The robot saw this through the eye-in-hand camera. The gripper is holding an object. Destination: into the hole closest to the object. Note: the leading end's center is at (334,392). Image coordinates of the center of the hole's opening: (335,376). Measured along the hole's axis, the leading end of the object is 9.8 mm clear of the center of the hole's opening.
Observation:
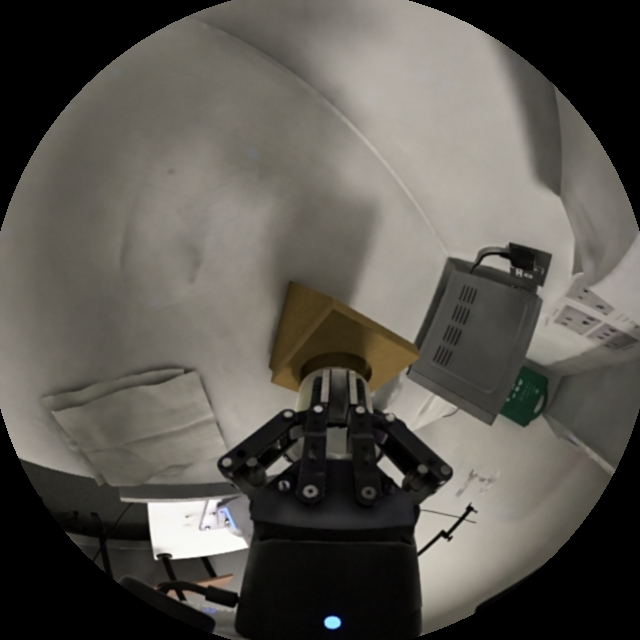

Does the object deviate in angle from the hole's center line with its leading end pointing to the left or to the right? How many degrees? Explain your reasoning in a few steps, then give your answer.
Leading end at (334,392)
50 mm back along its center line: (333,427)
If it were straight, that would be at (335,432)
The difference has a component of 1.9 px to the left
At about 1.01 px/mm, that's 1.9 / 1.01 = 1.9 mm
Its back end leans asin(1.9 / 50) = 2° that way, so its leading end points to the right
Final answer: 2° right
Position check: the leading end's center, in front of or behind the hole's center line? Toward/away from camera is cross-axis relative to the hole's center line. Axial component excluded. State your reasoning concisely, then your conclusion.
Leading end at (334,392), hole at (335,376)
Gap along the axis ≈ 9.8 mm
Pushed straight in, it lands at (334,385)
Its miss has a component of 9.2 px away from the viewer
Scale that way ≈ 0.5 px/mm
Offset = 9.2 / 0.5 = 18.4 mm
Final answer: Behind
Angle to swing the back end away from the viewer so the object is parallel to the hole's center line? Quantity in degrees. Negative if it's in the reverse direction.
+13
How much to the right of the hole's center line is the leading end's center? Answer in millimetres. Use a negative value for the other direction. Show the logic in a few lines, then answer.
Leading end at (334,392), hole at (335,376)
Gap along the axis ≈ 9.8 mm
Pushed straight in, it lands at (334,385)
Its miss has a component of 1.7 px to the left
Scale that way ≈ 0.89 px/mm
Offset = 1.7 / 0.89 = 1.9 mm
Final answer: -1.9
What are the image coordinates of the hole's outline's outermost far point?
(336,395)
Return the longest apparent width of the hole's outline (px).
73
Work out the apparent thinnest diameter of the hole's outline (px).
43
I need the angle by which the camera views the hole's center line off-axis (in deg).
54
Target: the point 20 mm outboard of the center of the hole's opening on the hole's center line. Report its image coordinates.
(336,391)
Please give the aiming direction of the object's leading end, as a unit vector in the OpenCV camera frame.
[0.07, -0.44, 0.89]
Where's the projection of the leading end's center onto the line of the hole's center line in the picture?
(336,383)
